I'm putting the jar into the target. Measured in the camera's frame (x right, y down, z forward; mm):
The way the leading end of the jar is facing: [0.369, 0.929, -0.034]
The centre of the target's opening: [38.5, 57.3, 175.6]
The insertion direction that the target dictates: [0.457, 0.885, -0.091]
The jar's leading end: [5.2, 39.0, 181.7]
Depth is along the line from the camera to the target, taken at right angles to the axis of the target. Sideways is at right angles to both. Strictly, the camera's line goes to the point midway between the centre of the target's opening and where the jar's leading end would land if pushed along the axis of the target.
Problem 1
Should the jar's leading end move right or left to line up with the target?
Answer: Right
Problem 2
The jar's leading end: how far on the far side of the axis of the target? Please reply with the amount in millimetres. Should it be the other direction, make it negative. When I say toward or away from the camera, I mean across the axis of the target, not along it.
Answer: 3.6
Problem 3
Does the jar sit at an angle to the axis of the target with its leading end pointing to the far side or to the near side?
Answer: Far side
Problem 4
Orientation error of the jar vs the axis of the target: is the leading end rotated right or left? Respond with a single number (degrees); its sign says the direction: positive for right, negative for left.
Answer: -5.6
